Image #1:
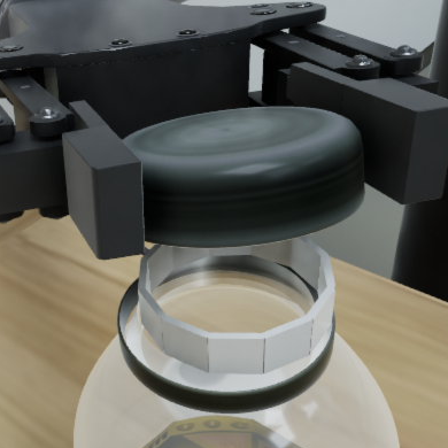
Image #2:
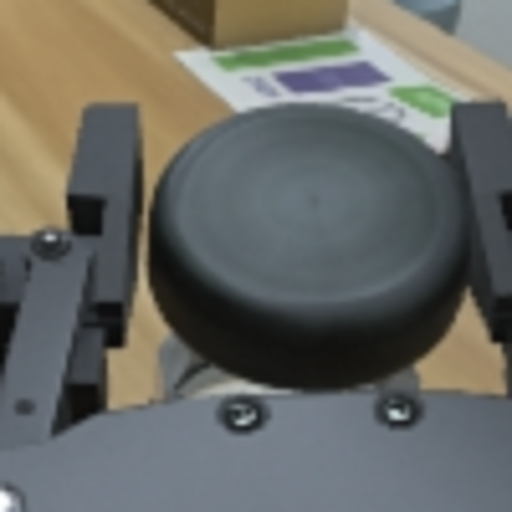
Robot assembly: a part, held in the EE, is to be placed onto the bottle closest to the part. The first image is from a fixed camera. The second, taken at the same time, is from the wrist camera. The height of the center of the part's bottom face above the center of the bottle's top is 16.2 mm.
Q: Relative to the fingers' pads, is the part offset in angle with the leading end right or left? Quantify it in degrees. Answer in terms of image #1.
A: right, 0.8°
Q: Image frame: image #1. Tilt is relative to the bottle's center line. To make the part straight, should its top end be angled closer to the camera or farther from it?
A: It should be angled closer to the camera.
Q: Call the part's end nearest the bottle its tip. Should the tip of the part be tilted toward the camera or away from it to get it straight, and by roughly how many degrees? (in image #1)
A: Away from the camera, 16.5°
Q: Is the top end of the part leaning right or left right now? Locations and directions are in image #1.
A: Left
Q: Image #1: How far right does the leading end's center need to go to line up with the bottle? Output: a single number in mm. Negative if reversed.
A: 0.1
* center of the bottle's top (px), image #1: [231, 272]
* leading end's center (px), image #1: [230, 203]
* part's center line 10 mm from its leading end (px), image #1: [226, 147]
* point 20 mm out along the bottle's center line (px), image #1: [231, 183]
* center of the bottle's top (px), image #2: [290, 367]
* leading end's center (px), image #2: [306, 267]
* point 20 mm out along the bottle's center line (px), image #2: [307, 244]
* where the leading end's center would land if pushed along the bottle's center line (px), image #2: [292, 365]
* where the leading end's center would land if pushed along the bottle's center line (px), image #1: [230, 274]
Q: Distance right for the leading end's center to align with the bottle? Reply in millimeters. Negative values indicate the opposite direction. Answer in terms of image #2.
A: -0.3
